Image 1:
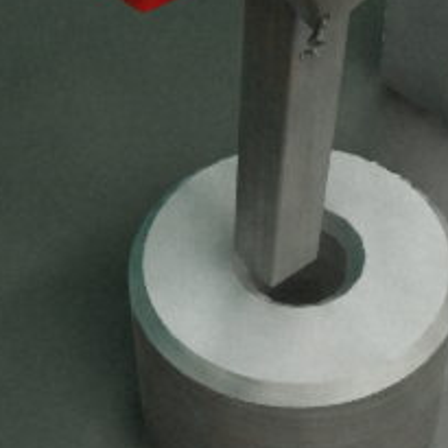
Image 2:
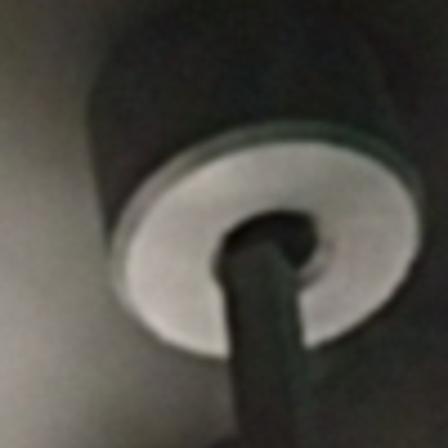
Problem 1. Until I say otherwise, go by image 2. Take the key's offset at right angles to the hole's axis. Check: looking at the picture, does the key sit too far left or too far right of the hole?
Too far left

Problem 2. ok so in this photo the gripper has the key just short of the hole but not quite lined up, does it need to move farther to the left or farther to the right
farther to the right

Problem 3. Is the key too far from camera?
No

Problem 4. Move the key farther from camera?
Yes

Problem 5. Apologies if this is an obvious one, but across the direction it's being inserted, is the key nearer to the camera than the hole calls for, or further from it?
nearer

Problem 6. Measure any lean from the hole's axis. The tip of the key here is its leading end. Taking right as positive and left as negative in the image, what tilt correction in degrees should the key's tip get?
-6°

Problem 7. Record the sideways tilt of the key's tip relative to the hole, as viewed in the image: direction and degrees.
Right, 6°

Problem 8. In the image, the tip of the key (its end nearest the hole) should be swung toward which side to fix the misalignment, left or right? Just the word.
left
